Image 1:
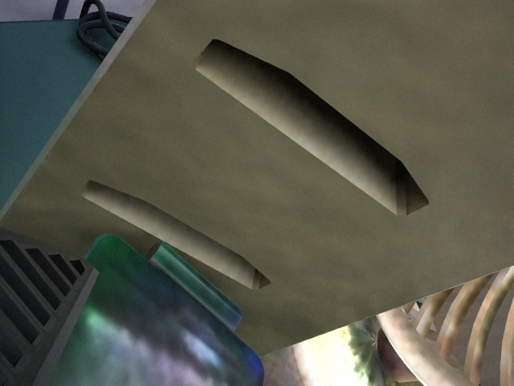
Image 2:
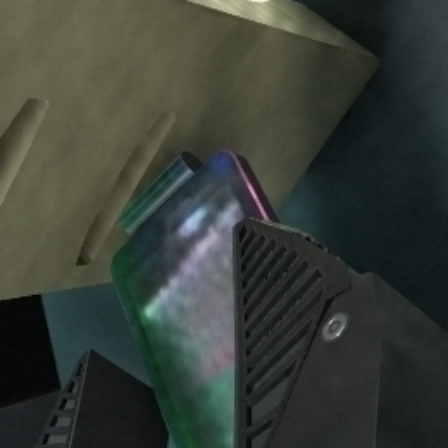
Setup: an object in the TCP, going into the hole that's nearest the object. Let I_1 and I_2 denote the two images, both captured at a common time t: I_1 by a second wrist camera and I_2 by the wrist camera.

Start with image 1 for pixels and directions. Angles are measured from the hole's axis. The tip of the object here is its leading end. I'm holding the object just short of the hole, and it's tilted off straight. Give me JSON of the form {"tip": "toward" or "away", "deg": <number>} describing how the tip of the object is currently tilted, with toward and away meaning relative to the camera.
{"tip": "away", "deg": 21.7}
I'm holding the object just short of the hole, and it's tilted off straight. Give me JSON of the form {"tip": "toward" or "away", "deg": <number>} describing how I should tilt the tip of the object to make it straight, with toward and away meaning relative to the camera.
{"tip": "toward", "deg": 21.7}
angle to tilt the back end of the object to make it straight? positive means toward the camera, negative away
-21.7°
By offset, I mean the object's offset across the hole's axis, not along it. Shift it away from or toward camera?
Toward
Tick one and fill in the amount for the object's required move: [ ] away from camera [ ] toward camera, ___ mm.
Toward camera, 6.7 mm
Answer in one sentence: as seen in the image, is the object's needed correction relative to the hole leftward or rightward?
Its needed correction is leftward.
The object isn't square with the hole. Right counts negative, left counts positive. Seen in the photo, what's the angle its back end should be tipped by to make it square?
-3.5°
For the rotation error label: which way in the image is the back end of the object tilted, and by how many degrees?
Left, 3.5°
